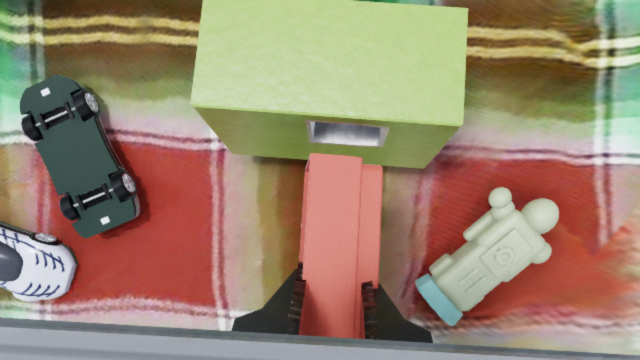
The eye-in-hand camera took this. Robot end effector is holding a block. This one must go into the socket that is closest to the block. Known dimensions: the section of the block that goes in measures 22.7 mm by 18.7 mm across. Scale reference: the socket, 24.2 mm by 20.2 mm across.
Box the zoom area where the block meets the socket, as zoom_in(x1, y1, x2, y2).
zoom_in(230, 20, 570, 360)
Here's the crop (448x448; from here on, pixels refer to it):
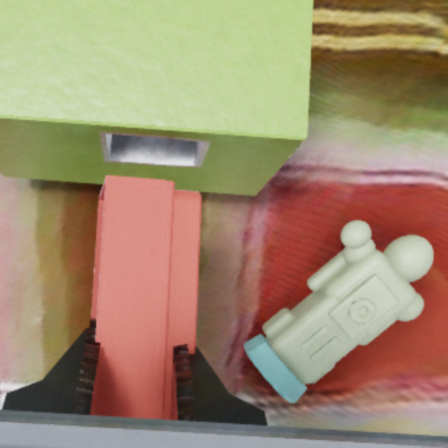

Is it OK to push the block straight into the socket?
Not yet. Twist the block 6 degrees counterclockwise, as seen from its tail end. Shift the block 0.6 mm right and 10.0 mm farther from the camera. Then guide it straight in.

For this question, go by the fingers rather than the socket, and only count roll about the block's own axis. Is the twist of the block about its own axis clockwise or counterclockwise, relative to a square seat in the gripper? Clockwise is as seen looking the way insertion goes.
Clockwise

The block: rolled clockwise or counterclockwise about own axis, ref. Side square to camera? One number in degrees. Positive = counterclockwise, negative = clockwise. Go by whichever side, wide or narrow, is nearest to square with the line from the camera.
-6

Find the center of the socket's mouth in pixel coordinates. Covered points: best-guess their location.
(153, 151)

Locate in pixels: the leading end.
(147, 190)

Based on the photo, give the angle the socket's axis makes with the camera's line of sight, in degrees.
76

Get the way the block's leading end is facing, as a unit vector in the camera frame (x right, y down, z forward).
[0.06, -0.98, 0.17]

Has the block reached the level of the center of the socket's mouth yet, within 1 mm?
No

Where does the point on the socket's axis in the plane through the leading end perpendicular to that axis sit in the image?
(150, 199)

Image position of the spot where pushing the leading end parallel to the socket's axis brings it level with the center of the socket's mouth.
(151, 139)
